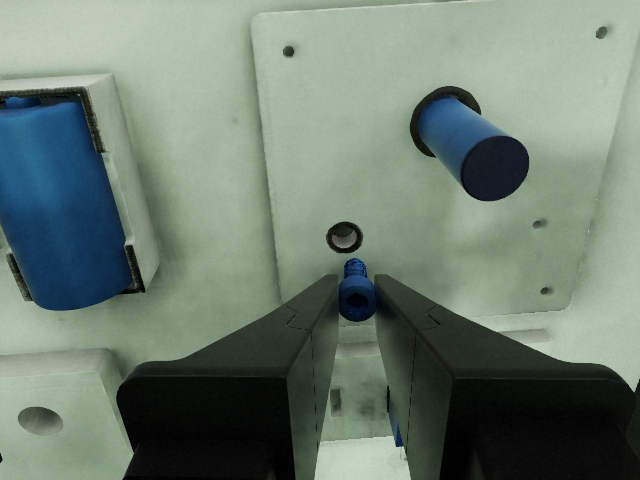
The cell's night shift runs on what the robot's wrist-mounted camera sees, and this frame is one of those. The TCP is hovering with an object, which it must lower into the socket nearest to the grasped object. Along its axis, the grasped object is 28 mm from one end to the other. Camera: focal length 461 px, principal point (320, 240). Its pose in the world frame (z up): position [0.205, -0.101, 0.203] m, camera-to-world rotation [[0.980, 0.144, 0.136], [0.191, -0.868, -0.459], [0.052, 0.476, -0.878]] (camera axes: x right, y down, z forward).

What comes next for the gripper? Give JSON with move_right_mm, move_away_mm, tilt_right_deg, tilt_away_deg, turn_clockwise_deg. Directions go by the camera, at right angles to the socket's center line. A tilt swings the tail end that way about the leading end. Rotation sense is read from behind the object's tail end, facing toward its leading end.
{"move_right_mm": -1.3, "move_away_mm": -11.9, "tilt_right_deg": 3, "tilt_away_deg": 10, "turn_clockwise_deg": 0}
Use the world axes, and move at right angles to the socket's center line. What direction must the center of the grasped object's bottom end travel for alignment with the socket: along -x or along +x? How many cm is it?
-x, 0.59 cm
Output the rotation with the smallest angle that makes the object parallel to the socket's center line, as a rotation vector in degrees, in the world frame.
[8, 7, 0]
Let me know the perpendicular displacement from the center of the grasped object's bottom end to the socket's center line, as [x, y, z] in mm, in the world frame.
[-5.9, 10.5, 0.0]
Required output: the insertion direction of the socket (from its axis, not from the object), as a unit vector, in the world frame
[0.00, 0.00, -1.00]
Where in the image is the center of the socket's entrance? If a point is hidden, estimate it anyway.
(344, 238)
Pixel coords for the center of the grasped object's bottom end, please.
(354, 268)
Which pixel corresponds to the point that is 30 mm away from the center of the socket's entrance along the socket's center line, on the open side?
(354, 287)
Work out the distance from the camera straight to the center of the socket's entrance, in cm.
16.0 cm
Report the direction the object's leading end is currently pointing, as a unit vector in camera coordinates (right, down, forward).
[0.05, -0.33, 0.94]
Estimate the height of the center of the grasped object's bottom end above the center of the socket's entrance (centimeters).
0.17 cm
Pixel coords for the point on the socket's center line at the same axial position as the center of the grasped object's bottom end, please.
(345, 240)
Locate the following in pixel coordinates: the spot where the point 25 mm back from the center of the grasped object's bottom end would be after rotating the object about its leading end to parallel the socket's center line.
(364, 311)
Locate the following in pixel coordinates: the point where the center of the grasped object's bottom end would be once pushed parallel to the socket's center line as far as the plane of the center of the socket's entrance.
(354, 265)
